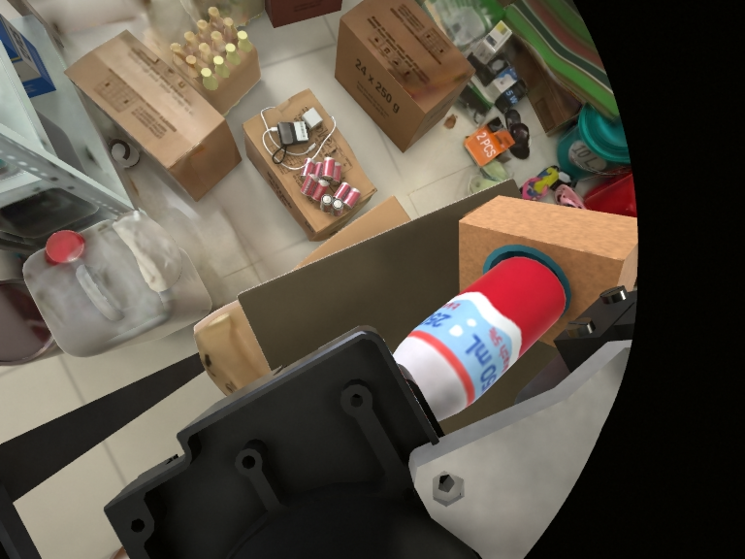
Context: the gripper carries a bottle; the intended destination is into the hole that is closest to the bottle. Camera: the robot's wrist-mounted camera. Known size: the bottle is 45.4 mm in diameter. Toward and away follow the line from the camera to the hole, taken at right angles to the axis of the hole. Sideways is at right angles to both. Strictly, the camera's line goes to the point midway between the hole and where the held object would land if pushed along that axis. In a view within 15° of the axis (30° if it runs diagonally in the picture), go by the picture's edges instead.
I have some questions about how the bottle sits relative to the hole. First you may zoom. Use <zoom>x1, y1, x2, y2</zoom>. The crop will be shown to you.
<zoom>410, 150, 650, 390</zoom>
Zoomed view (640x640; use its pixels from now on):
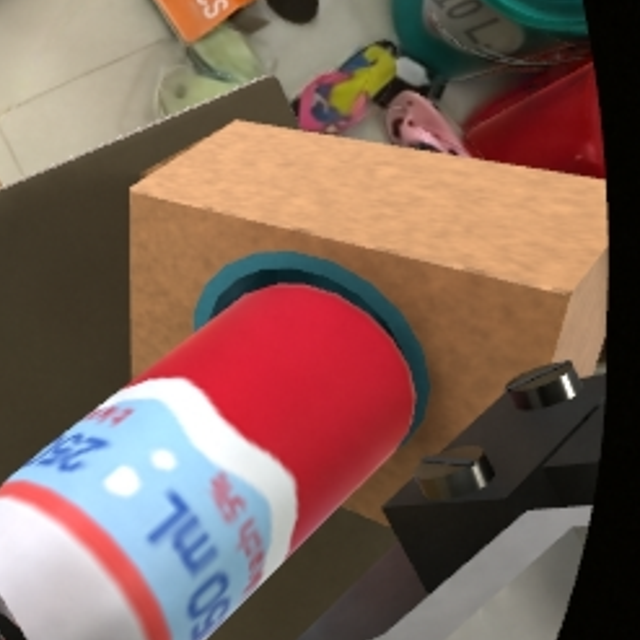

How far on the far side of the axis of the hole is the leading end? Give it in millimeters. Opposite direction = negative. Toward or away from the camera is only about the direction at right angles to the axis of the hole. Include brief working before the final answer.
Leading end at (320, 366), hole at (300, 361)
Gap along the axis ≈ 2.5 mm
Pushed straight in, it lands at (325, 361)
Its miss has a component of 16.4 px nearer to the camera
Scale that way ≈ 3.47 px/mm
Offset = 16.4 / 3.47 = 4.7 mm
=> -4.7

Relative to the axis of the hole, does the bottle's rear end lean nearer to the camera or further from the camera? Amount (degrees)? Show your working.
Leading end at (320, 366)
50 mm back along its center line: (178, 490)
If it were straight, that would be at (199, 487)
The difference has a component of 18.0 px further from the camera
At about 3.22 px/mm, that's 18.0 / 3.22 = 5.6 mm
Its rear end leans asin(5.6 / 50) = 6° that way, so its leading end points nearer to the camera
=> Further, 6°
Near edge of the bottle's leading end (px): (375, 313)
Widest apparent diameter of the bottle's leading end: 205 px
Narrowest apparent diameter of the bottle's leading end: 138 px
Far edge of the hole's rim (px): (247, 414)
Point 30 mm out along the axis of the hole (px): (232, 427)
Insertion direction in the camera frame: [0.72, -0.46, 0.52]
